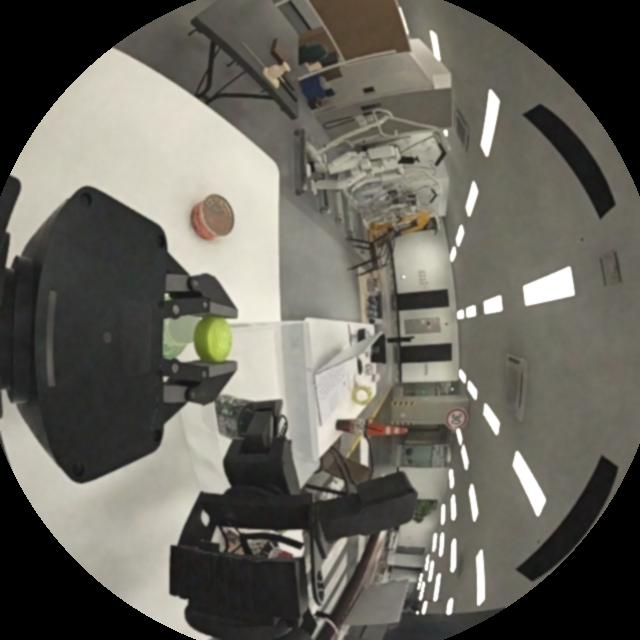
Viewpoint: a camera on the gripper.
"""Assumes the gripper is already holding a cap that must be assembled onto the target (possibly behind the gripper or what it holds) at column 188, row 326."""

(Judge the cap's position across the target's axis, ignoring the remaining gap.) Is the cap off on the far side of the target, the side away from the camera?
No
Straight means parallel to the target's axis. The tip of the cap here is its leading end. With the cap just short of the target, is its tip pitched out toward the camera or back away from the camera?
Out toward the camera
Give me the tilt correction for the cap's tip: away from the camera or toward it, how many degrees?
Away from the camera, 14°
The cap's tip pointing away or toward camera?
toward
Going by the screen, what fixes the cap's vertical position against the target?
Bring it higher
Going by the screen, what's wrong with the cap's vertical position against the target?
It's low
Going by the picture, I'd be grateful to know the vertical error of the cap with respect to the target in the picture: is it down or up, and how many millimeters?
Down, 10 mm
